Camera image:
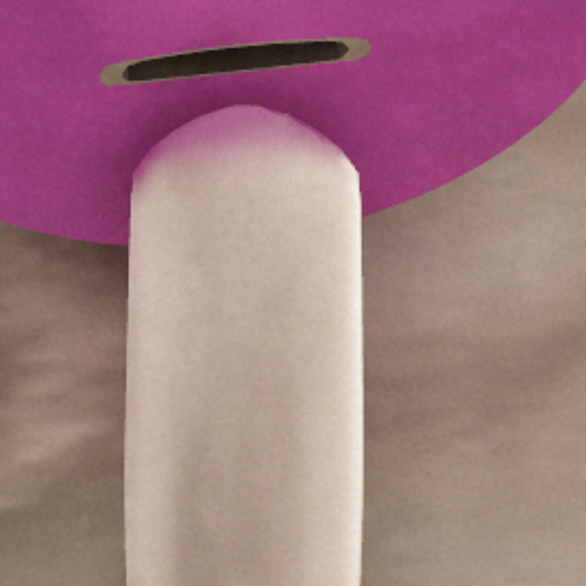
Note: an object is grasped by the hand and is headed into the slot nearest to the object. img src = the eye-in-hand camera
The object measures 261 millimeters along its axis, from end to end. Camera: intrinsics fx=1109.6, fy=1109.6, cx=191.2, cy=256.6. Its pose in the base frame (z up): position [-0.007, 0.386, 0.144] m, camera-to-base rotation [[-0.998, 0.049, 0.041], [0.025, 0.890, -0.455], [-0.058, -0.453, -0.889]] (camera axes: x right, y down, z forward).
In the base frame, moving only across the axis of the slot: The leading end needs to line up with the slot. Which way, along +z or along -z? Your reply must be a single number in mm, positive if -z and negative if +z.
+0.2
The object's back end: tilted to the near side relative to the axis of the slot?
no
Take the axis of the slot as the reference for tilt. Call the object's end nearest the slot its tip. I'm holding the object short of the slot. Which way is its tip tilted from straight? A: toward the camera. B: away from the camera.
A
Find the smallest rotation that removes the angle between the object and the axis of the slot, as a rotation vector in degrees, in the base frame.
[11, 1, 6]
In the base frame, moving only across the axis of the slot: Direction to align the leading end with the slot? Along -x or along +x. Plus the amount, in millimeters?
+x, 0.1 mm
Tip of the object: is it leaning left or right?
Right.
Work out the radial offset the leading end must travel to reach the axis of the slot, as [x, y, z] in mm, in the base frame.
[0.1, 0.0, -0.2]
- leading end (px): (243, 108)
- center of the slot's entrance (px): (235, 59)
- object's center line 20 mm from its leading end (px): (247, 373)
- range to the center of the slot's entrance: 8.7 cm
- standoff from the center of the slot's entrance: 4.7 mm
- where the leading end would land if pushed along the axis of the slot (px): (236, 57)
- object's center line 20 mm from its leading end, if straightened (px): (280, 355)
